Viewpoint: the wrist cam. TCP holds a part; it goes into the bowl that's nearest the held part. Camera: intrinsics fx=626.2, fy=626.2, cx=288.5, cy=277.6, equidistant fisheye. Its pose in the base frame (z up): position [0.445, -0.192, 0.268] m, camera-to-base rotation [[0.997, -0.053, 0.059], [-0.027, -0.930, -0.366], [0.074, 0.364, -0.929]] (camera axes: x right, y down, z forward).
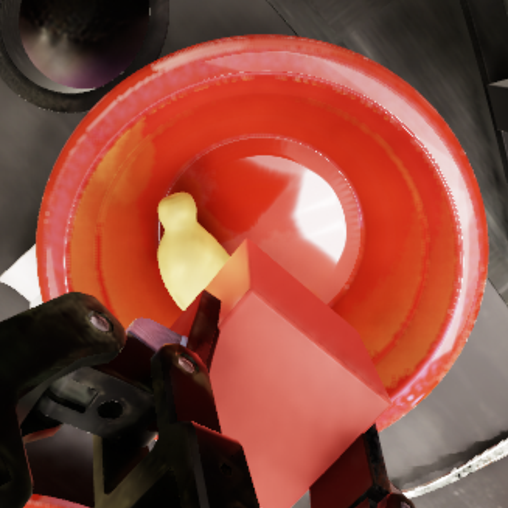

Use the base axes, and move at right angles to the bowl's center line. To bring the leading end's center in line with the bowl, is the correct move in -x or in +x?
+x
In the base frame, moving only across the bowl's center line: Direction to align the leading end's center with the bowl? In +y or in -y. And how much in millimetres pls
5.2 mm +y
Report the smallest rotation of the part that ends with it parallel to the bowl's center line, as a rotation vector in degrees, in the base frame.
[3, 0, 0]
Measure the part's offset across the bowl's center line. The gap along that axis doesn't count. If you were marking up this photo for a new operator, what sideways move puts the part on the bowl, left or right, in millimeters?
Right, 3.5 mm
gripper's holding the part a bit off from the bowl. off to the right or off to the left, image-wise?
to the left
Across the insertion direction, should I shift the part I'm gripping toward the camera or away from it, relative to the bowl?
I should shift it toward the camera.
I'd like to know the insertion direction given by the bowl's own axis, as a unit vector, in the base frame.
[0.00, 0.00, -1.00]
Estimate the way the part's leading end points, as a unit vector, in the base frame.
[0.01, -0.05, -1.00]
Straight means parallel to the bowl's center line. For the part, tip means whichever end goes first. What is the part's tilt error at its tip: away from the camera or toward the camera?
The tip is off by 3° away from the camera.
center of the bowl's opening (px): (263, 281)
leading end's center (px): (258, 340)
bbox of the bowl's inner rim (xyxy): [69, 79, 454, 444]
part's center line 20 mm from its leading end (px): (259, 368)
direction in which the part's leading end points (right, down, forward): [-0.07, -0.32, 0.95]
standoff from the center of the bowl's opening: 37.0 mm
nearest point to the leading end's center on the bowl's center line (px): (267, 325)
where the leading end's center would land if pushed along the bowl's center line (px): (255, 295)
